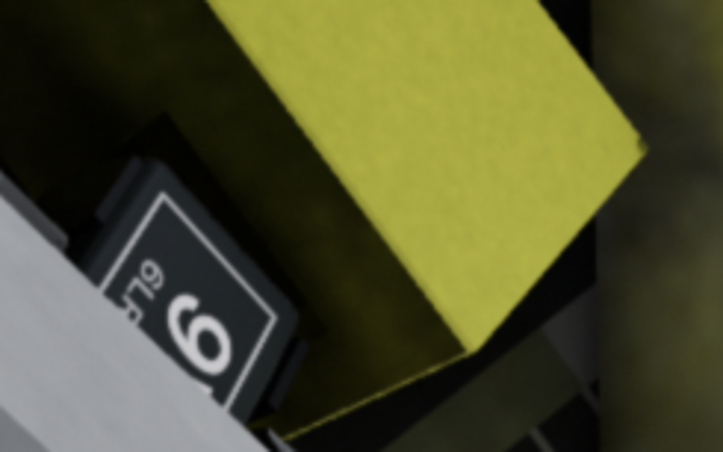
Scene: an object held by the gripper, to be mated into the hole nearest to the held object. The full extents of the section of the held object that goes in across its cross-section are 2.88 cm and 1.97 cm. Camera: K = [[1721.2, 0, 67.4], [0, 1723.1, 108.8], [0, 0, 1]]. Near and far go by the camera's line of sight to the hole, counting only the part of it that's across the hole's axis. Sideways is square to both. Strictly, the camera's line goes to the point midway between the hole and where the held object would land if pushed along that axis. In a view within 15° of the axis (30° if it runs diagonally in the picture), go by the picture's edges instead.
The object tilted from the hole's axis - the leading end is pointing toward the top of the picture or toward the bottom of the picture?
Up
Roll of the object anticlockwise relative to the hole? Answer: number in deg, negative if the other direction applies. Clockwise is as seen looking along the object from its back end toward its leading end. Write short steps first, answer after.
Across its leading end, its midline runs from (93, 162) to (260, 343)
Matched to the hole, that would run from (86, 166) to (267, 340)
So it's rolled about 5° clockwise
Final answer: -5
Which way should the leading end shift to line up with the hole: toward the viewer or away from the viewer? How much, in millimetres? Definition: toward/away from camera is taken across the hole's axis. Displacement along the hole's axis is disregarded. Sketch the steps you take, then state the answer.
Leading end at (177, 254), hole at (190, 256)
Gap along the axis ≈ 4.1 mm
Pushed straight in, it lands at (197, 237)
Its miss has a component of 18.5 px toward the viewer
Scale that way ≈ 6.1 px/mm
Offset = 18.5 / 6.1 = 3.0 mm
Final answer: 3.0 mm away
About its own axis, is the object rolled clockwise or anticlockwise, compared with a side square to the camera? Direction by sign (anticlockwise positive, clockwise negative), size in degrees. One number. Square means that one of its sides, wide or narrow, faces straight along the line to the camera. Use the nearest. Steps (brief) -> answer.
Across its leading end, its midline runs from (93, 162) to (260, 343)
Square to the camera, that would run from (69, 186) to (288, 322)
So it's rolled about 23° clockwise
Final answer: -23
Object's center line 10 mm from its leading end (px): (141, 313)
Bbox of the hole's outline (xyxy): [61, 109, 330, 393]
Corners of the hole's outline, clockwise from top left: (61, 187), (165, 109), (330, 332), (213, 393)
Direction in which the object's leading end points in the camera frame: [0.44, -0.58, 0.69]
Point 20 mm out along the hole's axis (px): (87, 344)
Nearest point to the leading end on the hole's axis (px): (170, 273)
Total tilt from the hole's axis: 13 degrees
